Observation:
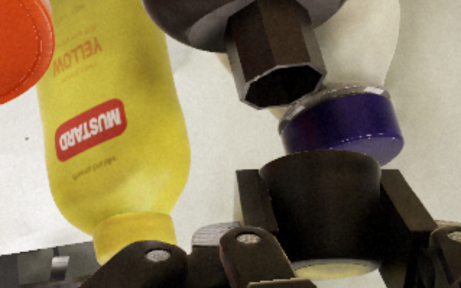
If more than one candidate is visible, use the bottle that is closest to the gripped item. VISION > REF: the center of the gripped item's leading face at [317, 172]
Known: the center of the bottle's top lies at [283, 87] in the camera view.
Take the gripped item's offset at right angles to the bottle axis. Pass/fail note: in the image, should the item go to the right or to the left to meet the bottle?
To the left
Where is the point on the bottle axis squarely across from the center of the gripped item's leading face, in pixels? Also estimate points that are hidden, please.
[310, 184]
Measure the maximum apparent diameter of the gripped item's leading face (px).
123
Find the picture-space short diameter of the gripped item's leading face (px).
42
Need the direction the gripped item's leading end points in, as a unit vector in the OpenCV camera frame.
[-0.01, -0.95, 0.31]
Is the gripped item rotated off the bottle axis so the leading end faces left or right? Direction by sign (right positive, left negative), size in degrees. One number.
12
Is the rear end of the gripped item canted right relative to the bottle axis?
No
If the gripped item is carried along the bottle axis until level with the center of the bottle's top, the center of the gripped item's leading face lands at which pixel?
[288, 71]
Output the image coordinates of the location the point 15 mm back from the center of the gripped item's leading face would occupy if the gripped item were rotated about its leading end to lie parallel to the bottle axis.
[333, 225]
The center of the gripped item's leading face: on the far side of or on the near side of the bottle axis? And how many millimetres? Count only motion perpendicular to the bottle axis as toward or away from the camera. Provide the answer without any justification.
8 mm to the near side
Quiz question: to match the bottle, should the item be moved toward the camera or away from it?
Away from it
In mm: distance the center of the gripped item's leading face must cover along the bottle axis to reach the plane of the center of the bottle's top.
31 mm
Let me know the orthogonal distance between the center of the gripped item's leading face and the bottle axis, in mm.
8
